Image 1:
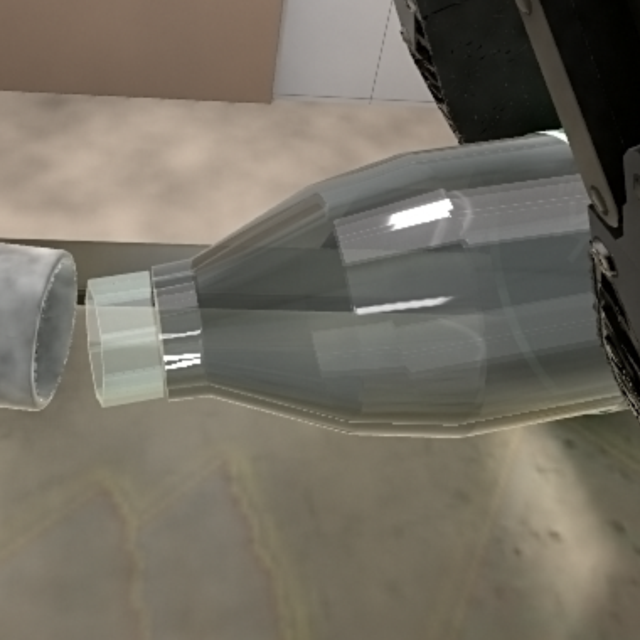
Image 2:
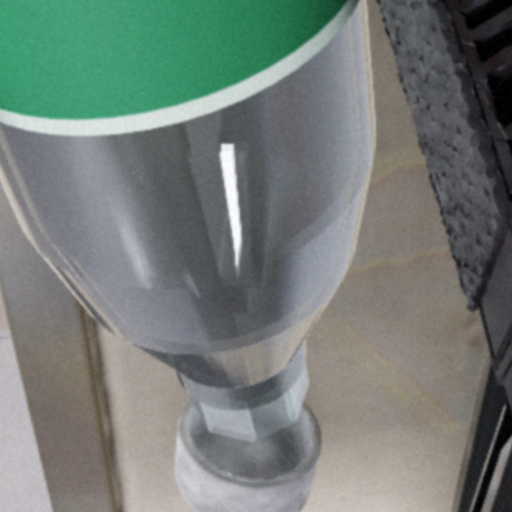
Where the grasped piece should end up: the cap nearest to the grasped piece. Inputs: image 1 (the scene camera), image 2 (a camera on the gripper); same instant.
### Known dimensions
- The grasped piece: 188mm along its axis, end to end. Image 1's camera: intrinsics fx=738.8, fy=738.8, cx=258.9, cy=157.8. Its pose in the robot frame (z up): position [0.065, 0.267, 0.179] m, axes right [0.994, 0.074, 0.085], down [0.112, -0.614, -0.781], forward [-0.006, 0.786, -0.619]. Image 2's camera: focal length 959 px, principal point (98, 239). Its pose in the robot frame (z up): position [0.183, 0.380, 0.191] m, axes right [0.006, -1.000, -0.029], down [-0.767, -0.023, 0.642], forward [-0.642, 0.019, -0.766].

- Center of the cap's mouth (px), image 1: (56, 329)
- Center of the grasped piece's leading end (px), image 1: (95, 342)
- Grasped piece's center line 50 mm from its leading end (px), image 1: (351, 302)
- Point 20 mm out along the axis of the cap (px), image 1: (163, 341)
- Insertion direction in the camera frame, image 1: [-0.99, -0.11, 0.01]
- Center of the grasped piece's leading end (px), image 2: (249, 391)
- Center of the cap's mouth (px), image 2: (250, 427)
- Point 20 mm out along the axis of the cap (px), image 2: (261, 359)
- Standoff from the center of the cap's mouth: 0.007 m
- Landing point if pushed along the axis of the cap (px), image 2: (245, 413)
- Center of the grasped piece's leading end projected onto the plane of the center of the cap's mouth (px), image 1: (58, 338)

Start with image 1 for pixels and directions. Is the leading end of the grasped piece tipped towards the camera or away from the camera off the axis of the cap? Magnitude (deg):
Towards, 5°

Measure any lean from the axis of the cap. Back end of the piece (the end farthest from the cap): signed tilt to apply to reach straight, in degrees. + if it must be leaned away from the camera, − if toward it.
-5°

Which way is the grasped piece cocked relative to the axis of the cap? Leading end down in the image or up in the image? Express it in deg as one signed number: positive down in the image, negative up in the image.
+15

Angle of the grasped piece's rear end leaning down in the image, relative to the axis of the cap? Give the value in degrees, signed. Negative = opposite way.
-15

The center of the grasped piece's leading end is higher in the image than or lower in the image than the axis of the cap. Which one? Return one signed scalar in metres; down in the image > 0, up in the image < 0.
+0.002

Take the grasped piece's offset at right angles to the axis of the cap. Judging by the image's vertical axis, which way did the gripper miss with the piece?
Down

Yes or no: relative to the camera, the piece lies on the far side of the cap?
Yes

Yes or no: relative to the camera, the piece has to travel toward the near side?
Yes
